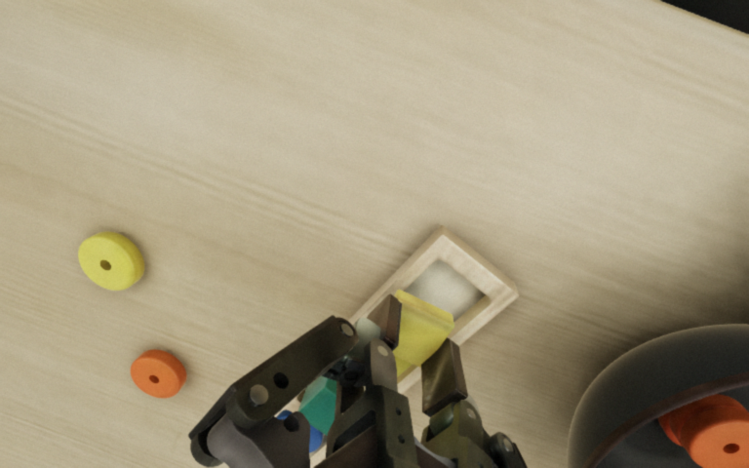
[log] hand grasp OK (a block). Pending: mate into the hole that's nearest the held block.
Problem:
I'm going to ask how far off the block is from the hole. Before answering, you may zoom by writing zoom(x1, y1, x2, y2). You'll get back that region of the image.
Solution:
zoom(270, 198, 540, 468)
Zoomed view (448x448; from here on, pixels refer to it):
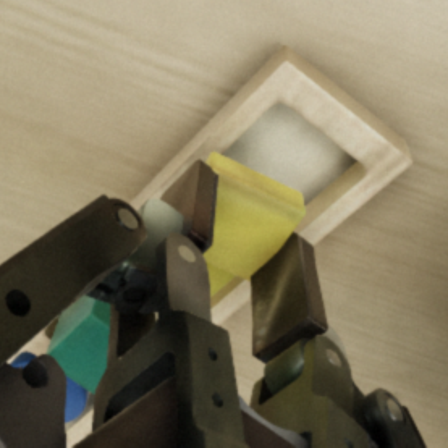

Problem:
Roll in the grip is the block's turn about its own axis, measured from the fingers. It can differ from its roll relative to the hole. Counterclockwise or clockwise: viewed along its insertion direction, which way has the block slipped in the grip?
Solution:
It has slipped counterclockwise in the grip.

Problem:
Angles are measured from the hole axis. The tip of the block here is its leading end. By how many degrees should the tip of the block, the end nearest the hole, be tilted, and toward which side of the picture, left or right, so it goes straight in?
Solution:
3° to the right

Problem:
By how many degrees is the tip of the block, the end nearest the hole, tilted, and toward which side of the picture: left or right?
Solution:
3° to the left

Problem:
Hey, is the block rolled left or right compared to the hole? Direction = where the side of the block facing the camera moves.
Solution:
left

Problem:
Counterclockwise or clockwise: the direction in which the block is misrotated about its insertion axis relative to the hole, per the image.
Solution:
counterclockwise

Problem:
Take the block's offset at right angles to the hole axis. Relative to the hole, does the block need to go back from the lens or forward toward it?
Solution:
Forward toward the lens, 7.3 mm.

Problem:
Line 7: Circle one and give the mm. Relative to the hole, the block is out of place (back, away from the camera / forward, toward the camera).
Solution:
Back, away from the camera, 7.3 mm

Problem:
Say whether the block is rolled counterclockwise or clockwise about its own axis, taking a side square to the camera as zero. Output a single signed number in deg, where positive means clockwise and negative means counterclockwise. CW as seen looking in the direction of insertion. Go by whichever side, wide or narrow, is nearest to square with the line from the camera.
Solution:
29

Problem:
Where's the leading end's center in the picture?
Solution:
(233, 207)

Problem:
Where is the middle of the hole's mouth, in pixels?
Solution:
(283, 174)

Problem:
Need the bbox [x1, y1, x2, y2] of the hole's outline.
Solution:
[199, 98, 371, 242]

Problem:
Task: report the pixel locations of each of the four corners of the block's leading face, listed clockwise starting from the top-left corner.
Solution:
(212, 148), (303, 192), (253, 262), (167, 222)

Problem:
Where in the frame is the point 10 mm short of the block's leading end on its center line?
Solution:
(234, 227)

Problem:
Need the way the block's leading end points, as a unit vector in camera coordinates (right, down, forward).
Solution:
[0.08, -0.38, 0.92]

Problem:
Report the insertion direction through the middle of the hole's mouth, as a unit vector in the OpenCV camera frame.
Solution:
[0.13, -0.39, 0.91]

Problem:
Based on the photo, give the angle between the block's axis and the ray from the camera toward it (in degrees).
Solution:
36°

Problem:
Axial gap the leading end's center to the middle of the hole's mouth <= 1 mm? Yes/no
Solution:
no

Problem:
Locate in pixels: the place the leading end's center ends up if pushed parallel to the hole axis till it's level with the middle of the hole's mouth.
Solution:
(235, 190)
